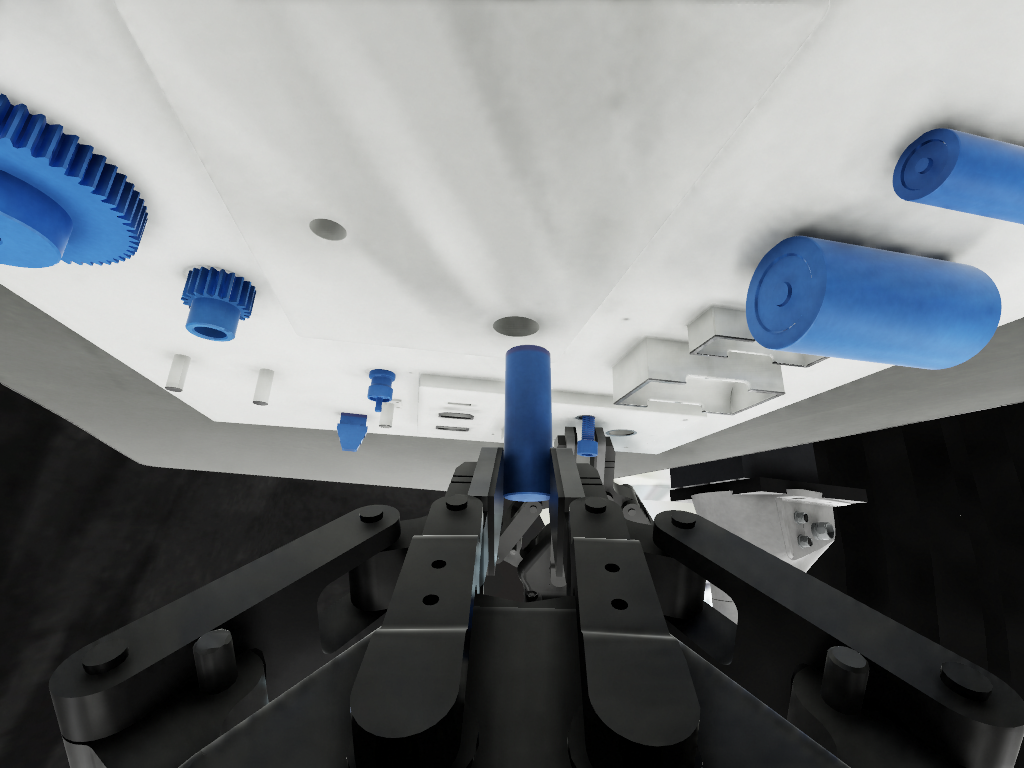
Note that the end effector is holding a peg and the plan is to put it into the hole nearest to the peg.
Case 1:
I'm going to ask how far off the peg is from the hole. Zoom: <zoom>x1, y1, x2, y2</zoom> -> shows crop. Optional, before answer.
<zoom>380, 250, 670, 540</zoom>
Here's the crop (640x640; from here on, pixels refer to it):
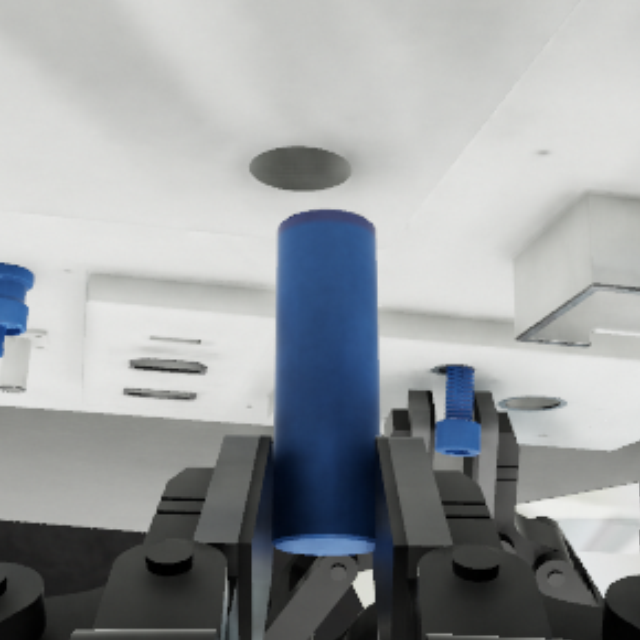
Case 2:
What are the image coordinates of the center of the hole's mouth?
x=300, y=170
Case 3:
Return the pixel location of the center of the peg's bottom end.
x=326, y=229
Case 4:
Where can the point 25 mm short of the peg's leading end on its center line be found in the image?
x=326, y=378
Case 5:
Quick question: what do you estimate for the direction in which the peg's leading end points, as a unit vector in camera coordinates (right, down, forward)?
[0.01, -0.93, 0.37]
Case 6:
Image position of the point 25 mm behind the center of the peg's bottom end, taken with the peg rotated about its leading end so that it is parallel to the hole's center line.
x=322, y=380
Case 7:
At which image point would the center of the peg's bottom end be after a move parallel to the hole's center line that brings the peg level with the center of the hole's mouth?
x=328, y=169
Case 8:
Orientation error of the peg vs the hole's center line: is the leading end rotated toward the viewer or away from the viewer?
Away
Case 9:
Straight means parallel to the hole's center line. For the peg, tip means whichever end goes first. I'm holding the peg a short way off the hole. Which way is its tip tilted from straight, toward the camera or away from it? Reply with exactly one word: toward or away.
away
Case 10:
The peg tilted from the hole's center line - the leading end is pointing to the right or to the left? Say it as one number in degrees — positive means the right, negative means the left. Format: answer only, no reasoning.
-1
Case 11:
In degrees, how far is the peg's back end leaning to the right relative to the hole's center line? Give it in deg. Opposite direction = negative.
1
